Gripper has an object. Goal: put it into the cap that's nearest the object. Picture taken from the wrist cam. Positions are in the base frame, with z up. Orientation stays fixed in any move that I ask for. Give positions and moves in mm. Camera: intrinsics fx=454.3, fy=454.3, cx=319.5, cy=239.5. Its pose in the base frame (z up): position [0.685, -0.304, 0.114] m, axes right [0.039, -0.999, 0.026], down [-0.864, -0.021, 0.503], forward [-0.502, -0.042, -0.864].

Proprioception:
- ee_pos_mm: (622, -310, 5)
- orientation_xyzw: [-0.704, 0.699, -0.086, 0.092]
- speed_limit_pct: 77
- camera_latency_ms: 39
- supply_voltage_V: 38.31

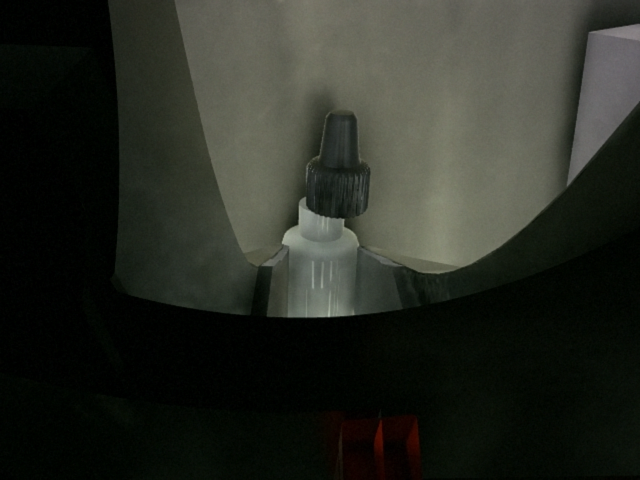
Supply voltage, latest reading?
38.31 V
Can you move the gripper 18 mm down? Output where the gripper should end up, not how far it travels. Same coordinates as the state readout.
(622, -310, -13)
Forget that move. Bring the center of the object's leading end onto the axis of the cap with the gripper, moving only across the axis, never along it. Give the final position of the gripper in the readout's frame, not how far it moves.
(622, -314, 7)
